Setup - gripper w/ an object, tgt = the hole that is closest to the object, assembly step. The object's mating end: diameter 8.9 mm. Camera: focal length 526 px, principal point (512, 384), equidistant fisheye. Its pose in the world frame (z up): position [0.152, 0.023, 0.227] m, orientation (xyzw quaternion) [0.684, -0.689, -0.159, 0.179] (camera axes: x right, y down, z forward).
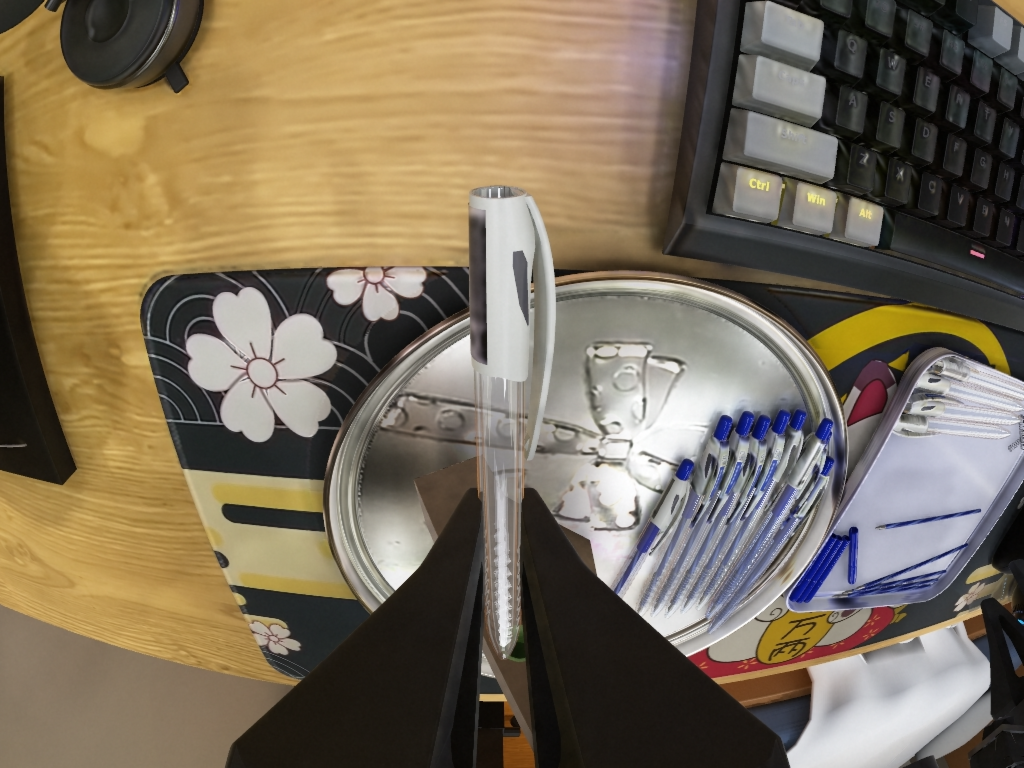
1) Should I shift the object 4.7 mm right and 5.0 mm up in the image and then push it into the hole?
Not yet. Swing the object's rear end 12 degrees down in the image, pivoting on its leading end. Then make that move, and slide it straight in.

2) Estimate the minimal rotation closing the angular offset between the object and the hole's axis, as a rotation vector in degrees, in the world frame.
[0, -12, 1]

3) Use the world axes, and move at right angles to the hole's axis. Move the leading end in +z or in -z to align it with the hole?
-z

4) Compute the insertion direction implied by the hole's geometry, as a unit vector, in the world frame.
[-0.95, -0.01, -0.32]

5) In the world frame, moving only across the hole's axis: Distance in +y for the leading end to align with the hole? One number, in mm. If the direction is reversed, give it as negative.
-4.8
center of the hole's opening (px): (519, 643)
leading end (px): (503, 655)
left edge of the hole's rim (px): (502, 643)
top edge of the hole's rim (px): (519, 627)
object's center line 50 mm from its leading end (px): (502, 556)
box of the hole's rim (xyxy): [502, 627, 536, 658]
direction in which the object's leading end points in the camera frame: [-0.01, 0.83, 0.56]
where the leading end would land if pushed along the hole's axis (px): (504, 658)
